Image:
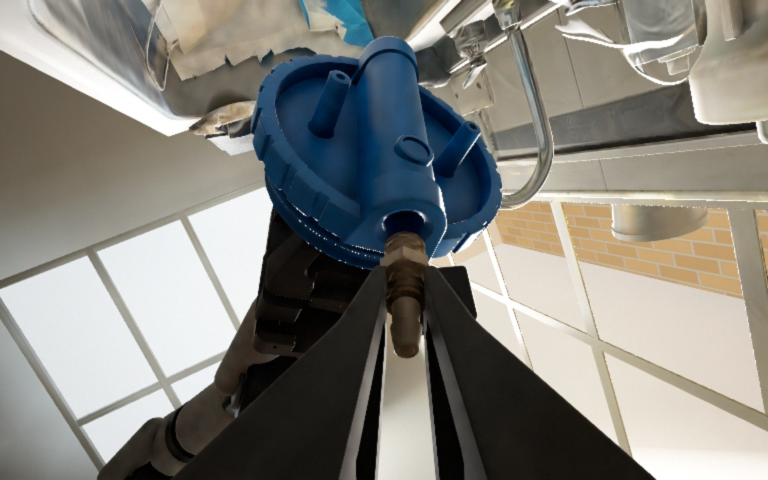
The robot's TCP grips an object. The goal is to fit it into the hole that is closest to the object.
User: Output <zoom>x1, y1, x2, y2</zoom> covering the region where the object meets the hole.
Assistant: <zoom>290, 170, 510, 390</zoom>
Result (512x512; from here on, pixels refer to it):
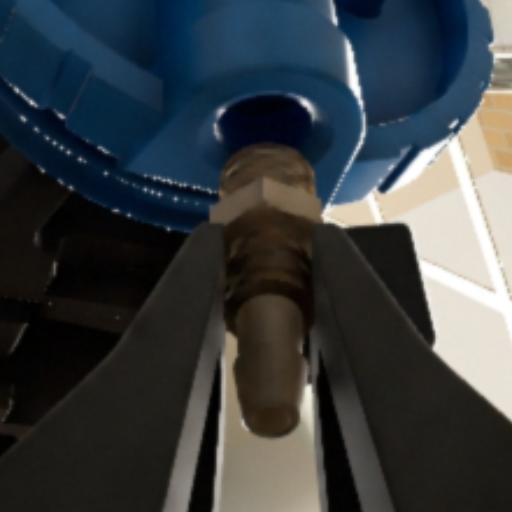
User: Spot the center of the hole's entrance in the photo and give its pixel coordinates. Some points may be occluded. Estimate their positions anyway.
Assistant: (265, 138)
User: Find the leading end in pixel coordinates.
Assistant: (267, 180)
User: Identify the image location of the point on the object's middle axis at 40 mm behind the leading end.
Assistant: (270, 388)
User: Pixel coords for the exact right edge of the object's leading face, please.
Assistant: (314, 176)
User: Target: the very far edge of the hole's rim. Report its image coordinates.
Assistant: (269, 176)
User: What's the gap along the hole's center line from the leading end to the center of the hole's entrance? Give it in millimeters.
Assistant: 3.3 mm
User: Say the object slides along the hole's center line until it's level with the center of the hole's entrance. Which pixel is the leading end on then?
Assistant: (265, 162)
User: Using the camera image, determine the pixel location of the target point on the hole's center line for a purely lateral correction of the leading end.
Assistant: (267, 156)
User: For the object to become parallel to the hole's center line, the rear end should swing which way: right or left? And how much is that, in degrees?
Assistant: Right, 2.6°
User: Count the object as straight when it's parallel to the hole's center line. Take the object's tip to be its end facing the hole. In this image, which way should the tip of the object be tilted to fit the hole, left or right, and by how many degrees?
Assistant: Left, 2.6 degrees
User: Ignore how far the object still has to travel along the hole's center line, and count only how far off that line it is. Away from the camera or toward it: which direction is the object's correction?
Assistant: Toward the camera.
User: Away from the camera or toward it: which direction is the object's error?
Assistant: Away from the camera.
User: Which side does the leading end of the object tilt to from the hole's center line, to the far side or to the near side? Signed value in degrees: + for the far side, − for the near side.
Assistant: 18.2
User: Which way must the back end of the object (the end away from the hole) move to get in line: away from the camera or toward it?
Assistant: Away from the camera
